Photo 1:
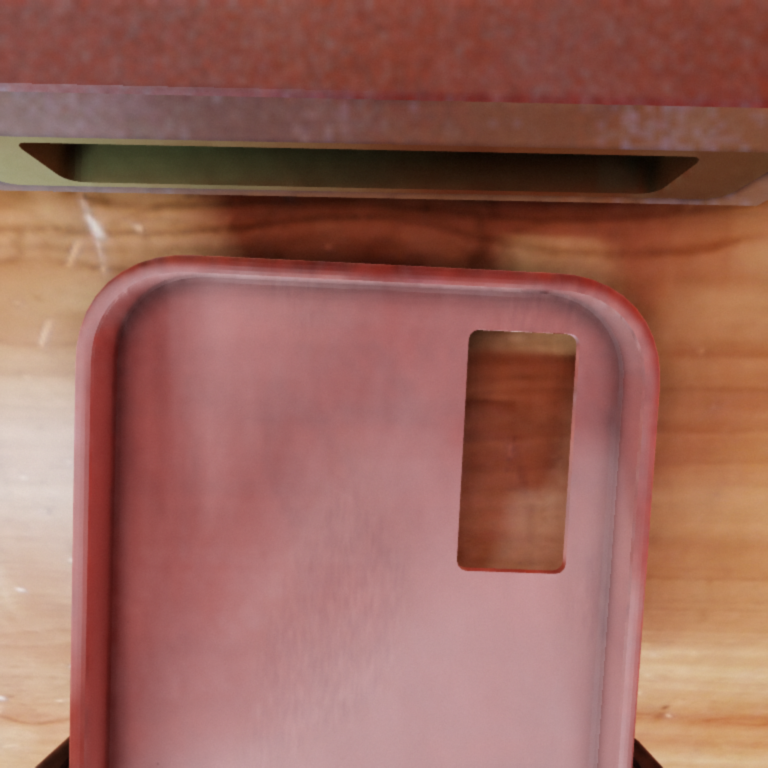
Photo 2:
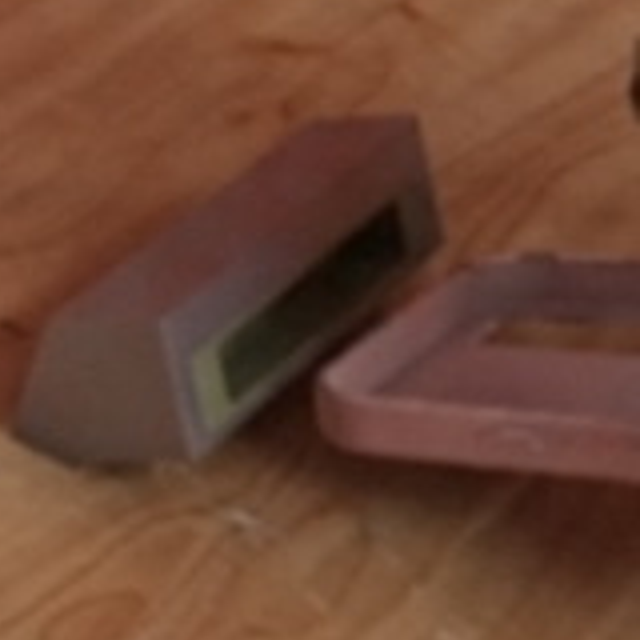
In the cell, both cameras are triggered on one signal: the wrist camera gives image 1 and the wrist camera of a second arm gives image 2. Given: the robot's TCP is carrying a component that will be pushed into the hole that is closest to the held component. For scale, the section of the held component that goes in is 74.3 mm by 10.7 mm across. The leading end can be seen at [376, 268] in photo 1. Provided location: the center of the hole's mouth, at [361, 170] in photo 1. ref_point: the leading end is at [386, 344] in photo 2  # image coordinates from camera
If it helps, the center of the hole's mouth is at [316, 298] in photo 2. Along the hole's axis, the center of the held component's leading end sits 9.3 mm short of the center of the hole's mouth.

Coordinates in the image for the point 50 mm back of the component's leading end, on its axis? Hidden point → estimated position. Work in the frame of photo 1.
[360, 632]

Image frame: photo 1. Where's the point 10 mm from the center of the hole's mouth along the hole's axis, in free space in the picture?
[360, 254]

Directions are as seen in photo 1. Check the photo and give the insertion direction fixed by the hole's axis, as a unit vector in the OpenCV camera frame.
[0.02, -1.00, 0.03]

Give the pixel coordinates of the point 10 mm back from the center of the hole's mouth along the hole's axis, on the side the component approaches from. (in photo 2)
[374, 297]

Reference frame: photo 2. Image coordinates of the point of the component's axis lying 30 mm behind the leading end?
[572, 359]

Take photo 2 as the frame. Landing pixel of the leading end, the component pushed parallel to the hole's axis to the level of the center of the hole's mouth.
[331, 345]

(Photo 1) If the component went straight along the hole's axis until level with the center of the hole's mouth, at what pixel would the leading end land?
[377, 199]

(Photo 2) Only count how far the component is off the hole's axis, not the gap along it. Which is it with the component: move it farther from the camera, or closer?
Move it closer to the camera, 5.2 mm.

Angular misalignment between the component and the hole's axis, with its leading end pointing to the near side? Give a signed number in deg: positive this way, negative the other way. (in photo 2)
0

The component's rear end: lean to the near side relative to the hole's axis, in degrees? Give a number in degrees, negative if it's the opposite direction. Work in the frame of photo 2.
0

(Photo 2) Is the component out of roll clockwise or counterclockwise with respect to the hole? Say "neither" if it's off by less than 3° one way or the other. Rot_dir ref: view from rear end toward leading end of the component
neither

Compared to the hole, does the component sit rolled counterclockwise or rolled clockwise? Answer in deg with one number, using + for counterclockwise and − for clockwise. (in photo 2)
-1

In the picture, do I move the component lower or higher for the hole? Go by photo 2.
Move it higher in the picture.

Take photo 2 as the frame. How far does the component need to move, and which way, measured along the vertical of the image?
8.4 mm toward the top

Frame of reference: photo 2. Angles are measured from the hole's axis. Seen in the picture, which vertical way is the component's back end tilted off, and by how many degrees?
Down, 5°
